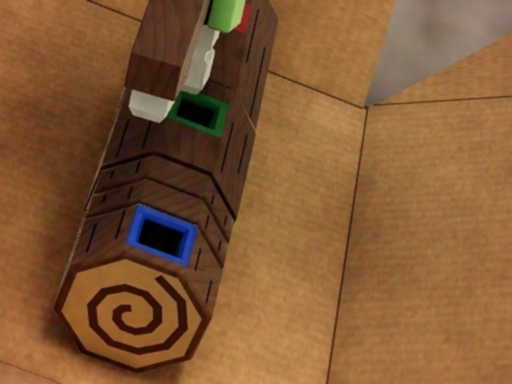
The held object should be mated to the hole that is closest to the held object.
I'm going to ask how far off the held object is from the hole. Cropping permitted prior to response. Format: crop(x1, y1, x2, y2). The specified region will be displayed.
crop(80, 0, 270, 190)
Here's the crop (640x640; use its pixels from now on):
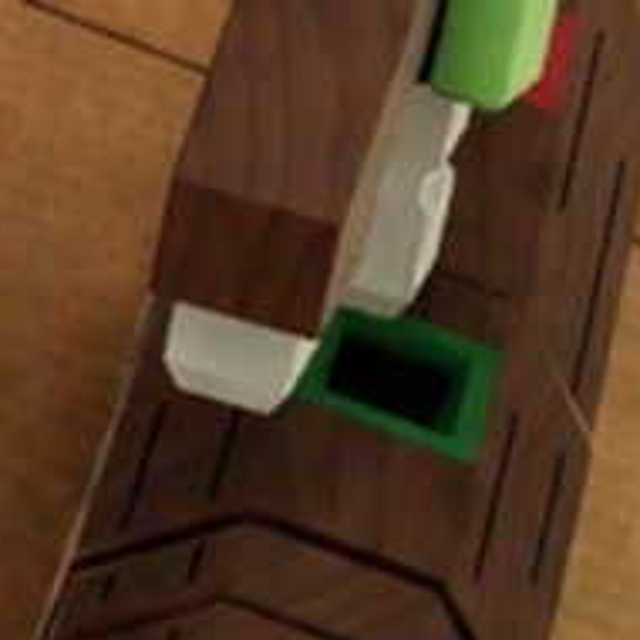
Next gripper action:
Tilt the held object's top 10° right and 7° closer to the camera, pivoting on its bottom. Roll it 6° counterclockwise, as seen from its top. Shift the held object 6.5 mm right and 1.0 mm closer to the camera. Then slide it straight in.
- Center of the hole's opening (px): x=394, y=372
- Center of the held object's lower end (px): x=361, y=292
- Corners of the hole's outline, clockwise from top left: x=342, y=311, x=467, y=360, x=447, y=434, x=320, y=385
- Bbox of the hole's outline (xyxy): [320, 311, 467, 434]
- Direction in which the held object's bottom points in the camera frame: [-0.21, 0.84, 0.49]
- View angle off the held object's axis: 63°
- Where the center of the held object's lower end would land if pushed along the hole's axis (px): x=340, y=342
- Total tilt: 12°
